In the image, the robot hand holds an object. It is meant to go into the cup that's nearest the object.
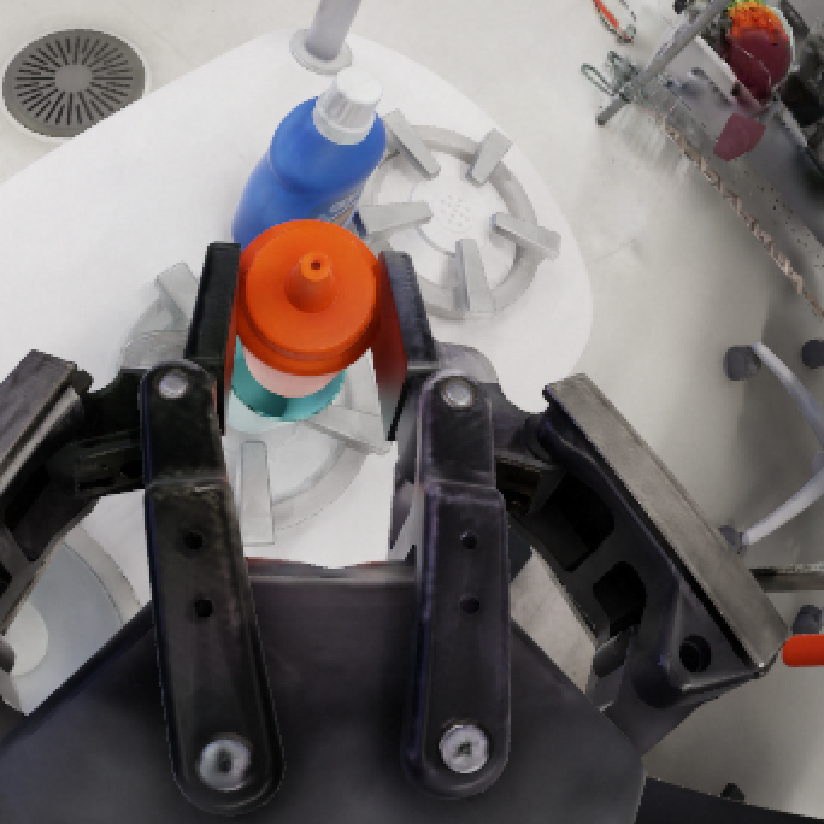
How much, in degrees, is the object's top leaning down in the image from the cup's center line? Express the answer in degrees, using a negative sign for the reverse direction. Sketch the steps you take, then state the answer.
Leading end at (293, 347)
50 mm back along its center line: (300, 323)
If it were straight, that would be at (337, 296)
The difference has a component of 27.3 px down in the image
At about 3.39 px/mm, that's 27.3 / 3.39 = 8.1 mm
Its top leans asin(8.1 / 50) = 9° that way, so its leading end points up in the image
So: 9
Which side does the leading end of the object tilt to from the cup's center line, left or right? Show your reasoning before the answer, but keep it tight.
Leading end at (293, 347)
50 mm back along its center line: (300, 323)
If it were straight, that would be at (337, 296)
The difference has a component of 36.2 px left
At about 3.48 px/mm, that's 36.2 / 3.48 = 10.4 mm
Its top leans asin(10.4 / 50) = 12° that way, so its leading end points right
So: Right
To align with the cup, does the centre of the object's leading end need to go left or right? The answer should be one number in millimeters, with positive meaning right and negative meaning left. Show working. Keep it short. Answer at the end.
Leading end at (293, 347), cup at (285, 357)
Gap along the axis ≈ 13.1 mm
Pushed straight in, it lands at (284, 357)
Its miss has a component of 0.4 px left
Scale that way ≈ 2.61 px/mm
Offset = 0.4 / 2.61 = 0.2 mm
So: 0.2
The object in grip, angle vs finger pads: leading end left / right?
Right
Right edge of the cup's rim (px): (344, 360)
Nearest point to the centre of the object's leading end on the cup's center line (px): (294, 347)
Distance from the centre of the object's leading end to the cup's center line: 0.3 mm
